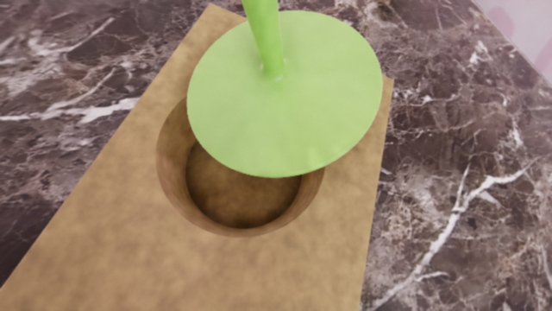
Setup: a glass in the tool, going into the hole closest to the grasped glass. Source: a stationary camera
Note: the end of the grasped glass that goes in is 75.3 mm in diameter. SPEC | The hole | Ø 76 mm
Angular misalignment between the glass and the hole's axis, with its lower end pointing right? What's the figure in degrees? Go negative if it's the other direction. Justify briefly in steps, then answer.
Lower end at (277, 83)
20 mm back along its center line: (267, 37)
If it were straight, that would be at (288, 38)
The difference has a component of 21.1 px left
At about 3.44 px/mm, that's 21.1 / 3.44 = 6.1 mm
Its upper end leans asin(6.1 / 20) = 18° that way, so its lower end points right
Answer: 18
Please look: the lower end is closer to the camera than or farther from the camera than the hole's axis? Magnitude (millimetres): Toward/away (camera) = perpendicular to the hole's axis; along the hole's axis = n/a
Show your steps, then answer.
Lower end at (277, 83), hole at (246, 147)
Gap along the axis ≈ 20.1 mm
Pushed straight in, it lands at (271, 110)
Its miss has a component of 40.2 px farther from the camera
Scale that way ≈ 1.9 px/mm
Offset = 40.2 / 1.9 = 21.2 mm
Answer: farther, 21.2 mm
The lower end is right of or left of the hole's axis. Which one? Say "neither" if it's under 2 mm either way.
right
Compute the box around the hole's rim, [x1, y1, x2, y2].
[155, 77, 325, 237]
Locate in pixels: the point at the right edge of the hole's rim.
(325, 159)
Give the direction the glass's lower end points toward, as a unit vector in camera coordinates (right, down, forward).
[0.16, 0.31, 0.94]
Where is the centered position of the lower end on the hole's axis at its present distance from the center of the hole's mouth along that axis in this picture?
(247, 128)
